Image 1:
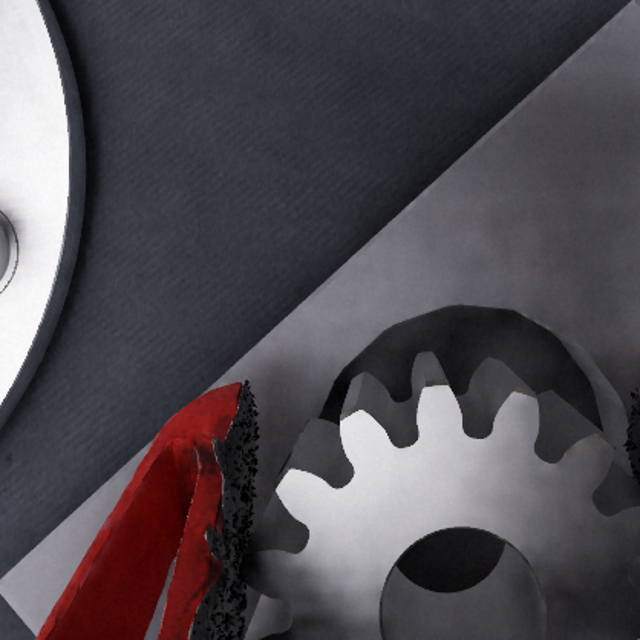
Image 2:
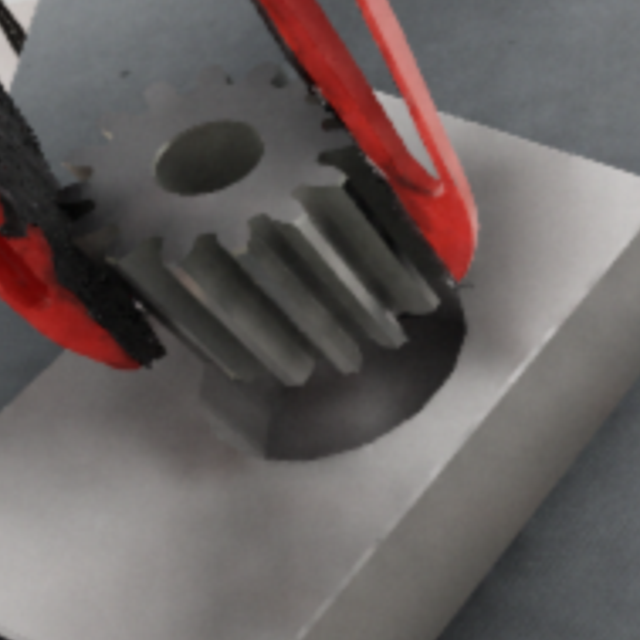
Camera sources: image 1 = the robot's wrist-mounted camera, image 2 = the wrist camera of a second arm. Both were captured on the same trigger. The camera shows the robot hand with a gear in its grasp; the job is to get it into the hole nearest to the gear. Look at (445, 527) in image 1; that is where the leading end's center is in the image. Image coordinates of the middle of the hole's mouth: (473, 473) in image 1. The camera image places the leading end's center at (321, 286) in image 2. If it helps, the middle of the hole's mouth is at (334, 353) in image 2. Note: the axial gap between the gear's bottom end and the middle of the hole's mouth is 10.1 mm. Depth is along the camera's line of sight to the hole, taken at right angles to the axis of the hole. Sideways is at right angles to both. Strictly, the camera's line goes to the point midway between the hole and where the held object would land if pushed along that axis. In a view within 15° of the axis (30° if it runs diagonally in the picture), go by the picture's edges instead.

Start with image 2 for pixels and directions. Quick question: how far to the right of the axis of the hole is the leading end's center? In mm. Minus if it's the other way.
6.0

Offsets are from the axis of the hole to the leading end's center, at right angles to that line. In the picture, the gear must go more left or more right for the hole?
More left

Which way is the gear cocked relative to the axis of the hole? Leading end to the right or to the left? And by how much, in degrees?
2° left

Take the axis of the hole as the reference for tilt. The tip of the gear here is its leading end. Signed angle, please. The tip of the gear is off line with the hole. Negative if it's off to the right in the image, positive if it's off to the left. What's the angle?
2°

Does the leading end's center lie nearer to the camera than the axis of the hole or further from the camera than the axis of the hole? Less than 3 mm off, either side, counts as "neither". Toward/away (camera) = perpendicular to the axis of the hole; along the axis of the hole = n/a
neither

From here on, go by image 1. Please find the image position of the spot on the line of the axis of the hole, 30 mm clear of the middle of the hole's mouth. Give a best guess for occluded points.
(514, 551)

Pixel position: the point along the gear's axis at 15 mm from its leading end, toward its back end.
(454, 572)

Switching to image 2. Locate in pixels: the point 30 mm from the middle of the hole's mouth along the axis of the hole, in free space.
(198, 217)

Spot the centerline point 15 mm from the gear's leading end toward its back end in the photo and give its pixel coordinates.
(259, 215)

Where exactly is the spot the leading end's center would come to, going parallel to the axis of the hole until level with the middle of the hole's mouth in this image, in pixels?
(360, 328)

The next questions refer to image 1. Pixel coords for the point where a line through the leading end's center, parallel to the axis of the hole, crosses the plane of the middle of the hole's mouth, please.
(437, 502)
